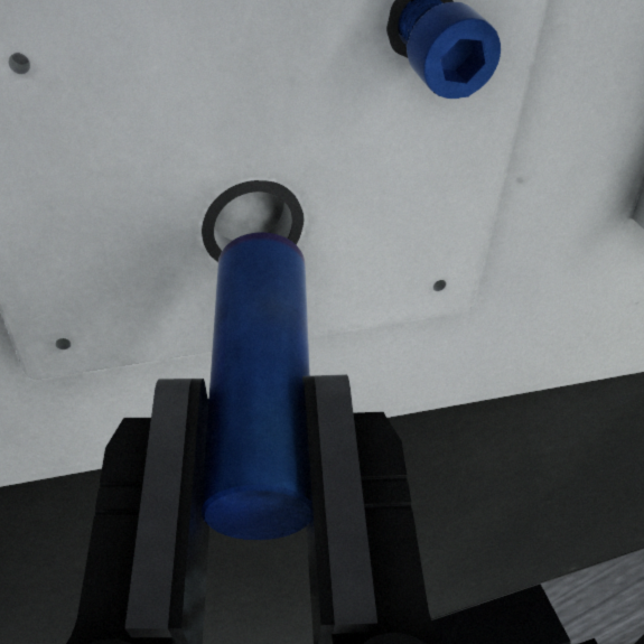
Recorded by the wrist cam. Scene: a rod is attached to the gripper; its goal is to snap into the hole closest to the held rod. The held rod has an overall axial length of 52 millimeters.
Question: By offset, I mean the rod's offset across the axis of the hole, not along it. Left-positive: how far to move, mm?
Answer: -1 mm
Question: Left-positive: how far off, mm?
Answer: 1 mm
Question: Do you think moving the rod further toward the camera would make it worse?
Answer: Yes
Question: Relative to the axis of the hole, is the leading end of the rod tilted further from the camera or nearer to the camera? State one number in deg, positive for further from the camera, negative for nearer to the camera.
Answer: -3
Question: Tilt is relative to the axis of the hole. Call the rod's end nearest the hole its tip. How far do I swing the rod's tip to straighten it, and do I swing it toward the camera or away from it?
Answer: 3°, away from the camera
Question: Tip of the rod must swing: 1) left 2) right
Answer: 1
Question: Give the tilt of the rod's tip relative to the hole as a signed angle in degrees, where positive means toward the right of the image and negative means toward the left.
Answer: +13°
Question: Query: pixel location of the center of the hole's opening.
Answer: (254, 228)
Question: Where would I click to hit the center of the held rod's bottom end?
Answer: (261, 263)
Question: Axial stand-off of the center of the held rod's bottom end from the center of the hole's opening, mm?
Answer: 18 mm
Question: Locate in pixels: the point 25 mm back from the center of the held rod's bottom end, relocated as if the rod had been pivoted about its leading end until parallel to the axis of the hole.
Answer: (292, 354)
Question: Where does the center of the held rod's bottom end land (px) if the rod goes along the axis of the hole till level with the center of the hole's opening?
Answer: (244, 212)
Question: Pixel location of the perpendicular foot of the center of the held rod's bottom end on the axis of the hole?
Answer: (272, 280)
